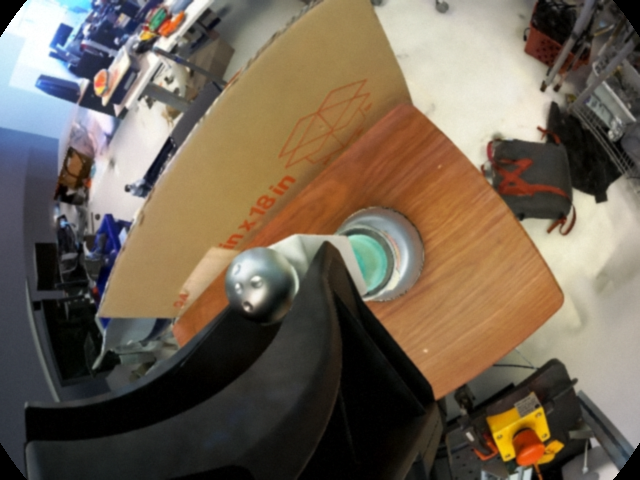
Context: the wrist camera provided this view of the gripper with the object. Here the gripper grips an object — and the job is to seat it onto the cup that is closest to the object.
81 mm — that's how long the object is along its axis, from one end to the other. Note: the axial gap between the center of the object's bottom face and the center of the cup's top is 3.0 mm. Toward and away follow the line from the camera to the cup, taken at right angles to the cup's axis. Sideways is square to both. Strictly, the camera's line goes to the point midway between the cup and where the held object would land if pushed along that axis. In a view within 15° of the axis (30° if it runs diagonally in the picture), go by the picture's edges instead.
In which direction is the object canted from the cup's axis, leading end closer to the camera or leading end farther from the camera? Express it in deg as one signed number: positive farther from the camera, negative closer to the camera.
0

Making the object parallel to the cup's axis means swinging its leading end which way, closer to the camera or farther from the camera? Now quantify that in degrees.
0 deg

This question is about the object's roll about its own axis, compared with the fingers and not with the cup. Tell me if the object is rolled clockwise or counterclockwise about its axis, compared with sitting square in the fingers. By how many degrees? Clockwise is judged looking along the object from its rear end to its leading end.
clockwise, 1 deg

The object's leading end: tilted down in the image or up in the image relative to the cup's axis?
down

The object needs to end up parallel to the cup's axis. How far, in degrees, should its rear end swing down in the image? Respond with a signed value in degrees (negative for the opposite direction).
4

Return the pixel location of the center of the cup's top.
[332, 273]

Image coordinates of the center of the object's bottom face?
[331, 274]

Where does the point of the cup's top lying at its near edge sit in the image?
[362, 262]

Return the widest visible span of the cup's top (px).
63 px

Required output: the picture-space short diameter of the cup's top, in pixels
59 px

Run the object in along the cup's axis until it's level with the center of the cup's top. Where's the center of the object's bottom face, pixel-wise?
[332, 273]

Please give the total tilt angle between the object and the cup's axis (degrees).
4 deg
